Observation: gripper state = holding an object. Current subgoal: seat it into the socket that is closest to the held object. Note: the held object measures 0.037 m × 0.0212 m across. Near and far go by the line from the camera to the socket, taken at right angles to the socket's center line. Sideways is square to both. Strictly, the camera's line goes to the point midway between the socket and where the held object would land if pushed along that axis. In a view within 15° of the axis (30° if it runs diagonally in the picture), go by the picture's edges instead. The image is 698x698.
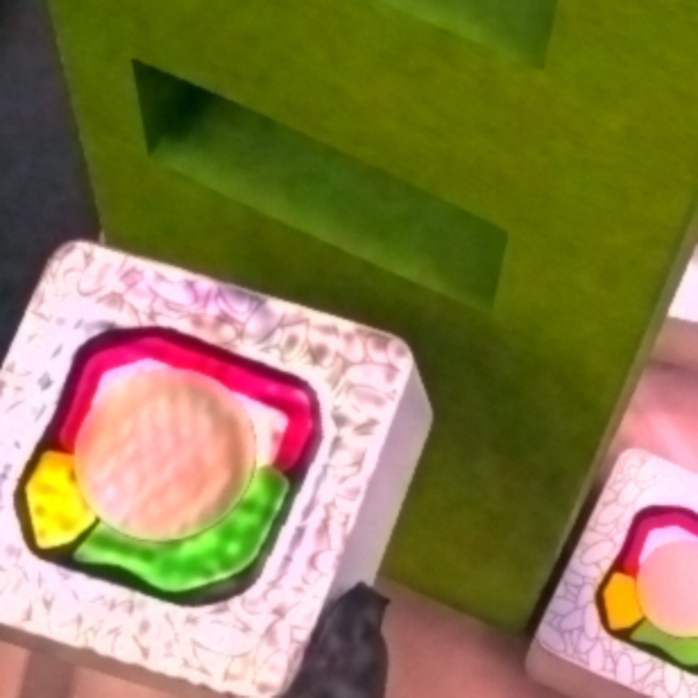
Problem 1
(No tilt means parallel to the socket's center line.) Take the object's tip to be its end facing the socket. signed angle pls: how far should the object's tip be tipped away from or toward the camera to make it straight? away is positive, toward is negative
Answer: +4°

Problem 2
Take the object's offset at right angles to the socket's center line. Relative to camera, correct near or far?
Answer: Near

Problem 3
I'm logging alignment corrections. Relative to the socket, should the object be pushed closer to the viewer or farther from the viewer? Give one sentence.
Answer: It should be pushed closer to the viewer.

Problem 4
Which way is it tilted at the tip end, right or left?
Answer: left
